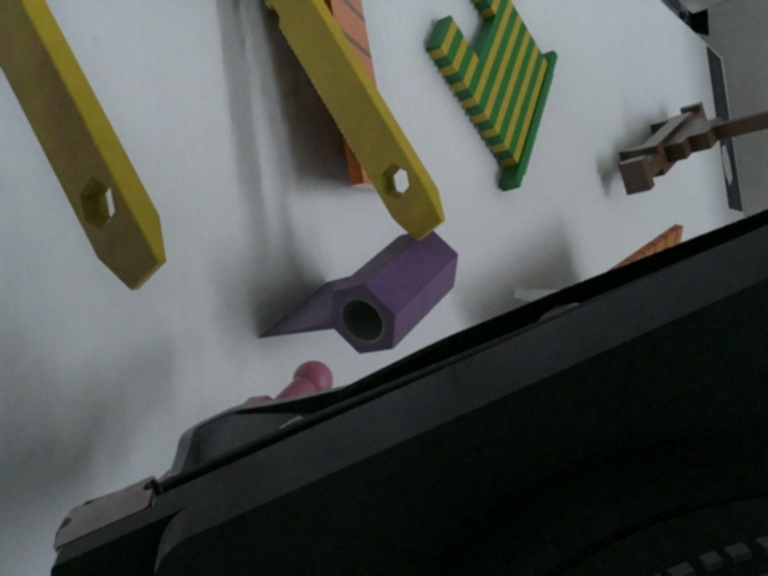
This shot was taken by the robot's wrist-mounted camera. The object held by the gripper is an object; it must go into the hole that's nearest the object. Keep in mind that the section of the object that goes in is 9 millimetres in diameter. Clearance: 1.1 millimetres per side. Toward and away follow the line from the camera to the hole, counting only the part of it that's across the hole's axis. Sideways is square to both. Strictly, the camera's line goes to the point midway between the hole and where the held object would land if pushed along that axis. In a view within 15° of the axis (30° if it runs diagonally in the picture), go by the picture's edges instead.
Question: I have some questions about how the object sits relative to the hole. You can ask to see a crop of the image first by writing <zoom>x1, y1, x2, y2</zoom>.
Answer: <zoom>290, 270, 430, 410</zoom>
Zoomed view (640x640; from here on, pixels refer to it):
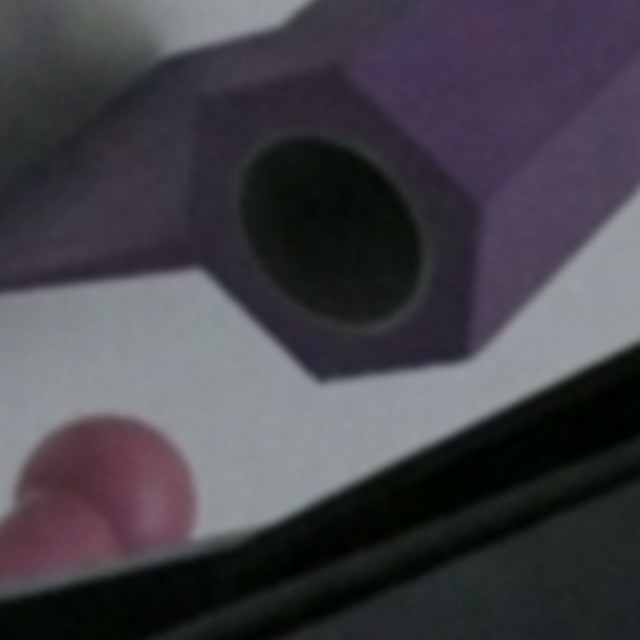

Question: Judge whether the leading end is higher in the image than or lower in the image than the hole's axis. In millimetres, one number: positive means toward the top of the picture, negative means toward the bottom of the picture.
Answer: -2.4

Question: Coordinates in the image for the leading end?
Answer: (153, 459)

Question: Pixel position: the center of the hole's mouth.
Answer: (330, 231)

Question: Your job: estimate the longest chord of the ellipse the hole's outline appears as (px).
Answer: 211

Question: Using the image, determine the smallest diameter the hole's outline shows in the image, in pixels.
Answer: 155

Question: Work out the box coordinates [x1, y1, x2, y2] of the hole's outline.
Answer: [239, 136, 422, 324]

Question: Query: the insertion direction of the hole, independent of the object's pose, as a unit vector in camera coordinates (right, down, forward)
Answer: [0.48, -0.43, 0.77]

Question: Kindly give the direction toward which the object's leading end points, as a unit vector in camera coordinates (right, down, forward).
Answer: [0.48, -0.43, 0.76]

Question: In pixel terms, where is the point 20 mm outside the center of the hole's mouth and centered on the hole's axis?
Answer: (128, 417)

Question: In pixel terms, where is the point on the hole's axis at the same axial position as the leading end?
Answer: (123, 422)

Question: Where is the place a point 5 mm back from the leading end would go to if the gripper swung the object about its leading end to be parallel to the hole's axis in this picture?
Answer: (99, 511)

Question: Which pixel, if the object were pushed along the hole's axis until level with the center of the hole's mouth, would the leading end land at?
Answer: (358, 265)
